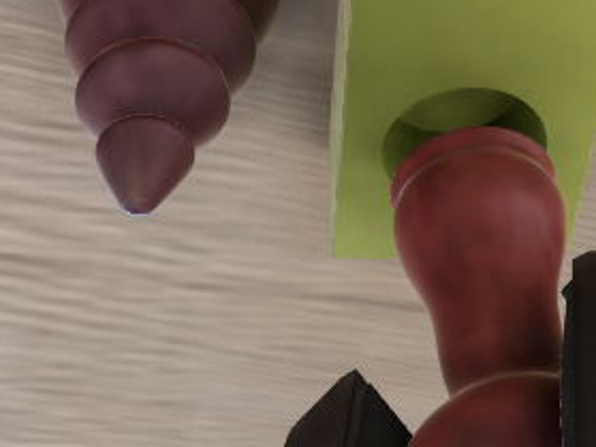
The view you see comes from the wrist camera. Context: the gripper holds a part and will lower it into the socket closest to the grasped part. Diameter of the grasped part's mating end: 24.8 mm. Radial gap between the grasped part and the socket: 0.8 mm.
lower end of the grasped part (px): (472, 184)
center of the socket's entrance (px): (464, 150)
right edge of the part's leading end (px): (553, 170)
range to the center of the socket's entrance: 18.7 cm
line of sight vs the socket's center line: 45.8°
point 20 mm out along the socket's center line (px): (480, 250)
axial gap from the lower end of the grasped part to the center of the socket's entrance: 11.5 mm
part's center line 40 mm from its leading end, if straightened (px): (512, 433)
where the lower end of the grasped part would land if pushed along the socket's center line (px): (463, 129)
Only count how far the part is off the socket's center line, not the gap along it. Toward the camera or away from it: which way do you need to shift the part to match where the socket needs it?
Away
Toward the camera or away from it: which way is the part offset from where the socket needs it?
Toward
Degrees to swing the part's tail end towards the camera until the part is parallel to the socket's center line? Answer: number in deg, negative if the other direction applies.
-1.4
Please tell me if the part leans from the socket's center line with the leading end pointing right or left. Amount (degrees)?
left, 0.6°
